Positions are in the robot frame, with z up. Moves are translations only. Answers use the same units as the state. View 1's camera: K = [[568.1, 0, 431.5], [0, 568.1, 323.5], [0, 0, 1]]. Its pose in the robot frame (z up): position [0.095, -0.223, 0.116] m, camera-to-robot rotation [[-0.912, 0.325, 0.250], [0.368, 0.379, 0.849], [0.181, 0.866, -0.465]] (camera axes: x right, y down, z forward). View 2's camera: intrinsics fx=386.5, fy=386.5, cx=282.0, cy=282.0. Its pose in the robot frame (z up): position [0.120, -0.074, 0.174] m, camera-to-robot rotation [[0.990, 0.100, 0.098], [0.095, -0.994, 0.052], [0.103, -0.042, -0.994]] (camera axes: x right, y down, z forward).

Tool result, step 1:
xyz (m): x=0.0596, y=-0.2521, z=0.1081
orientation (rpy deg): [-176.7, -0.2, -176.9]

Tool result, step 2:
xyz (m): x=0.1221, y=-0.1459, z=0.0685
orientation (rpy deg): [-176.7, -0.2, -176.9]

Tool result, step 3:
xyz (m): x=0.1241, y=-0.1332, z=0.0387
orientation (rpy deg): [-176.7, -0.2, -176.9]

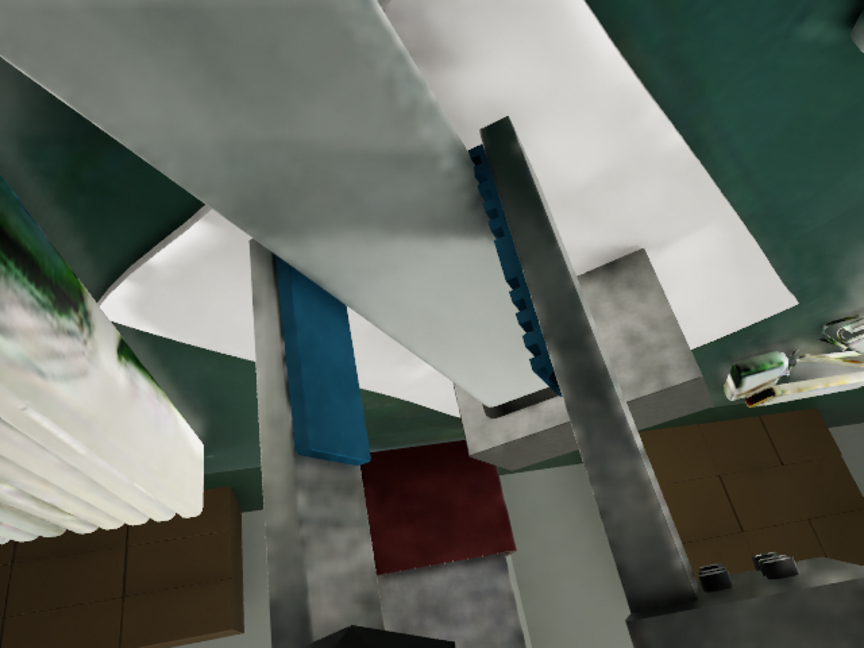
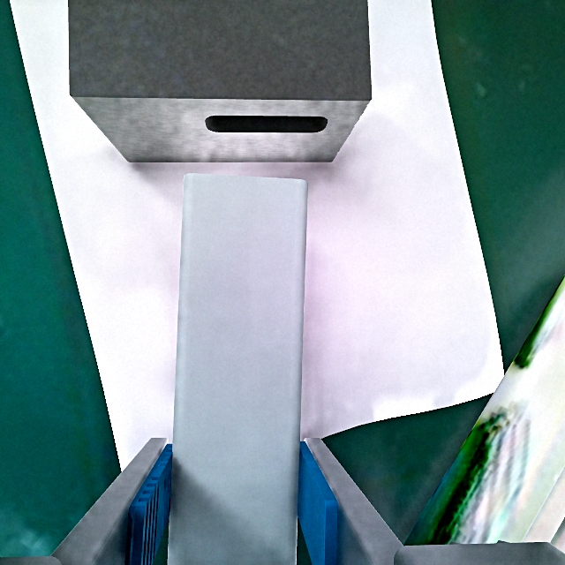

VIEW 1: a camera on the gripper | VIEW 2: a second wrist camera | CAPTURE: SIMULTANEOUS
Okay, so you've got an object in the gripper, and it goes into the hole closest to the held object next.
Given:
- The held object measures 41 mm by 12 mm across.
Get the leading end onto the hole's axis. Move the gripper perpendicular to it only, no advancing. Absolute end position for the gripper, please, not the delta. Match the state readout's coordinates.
x=0.1318, y=-0.1322, z=0.0355
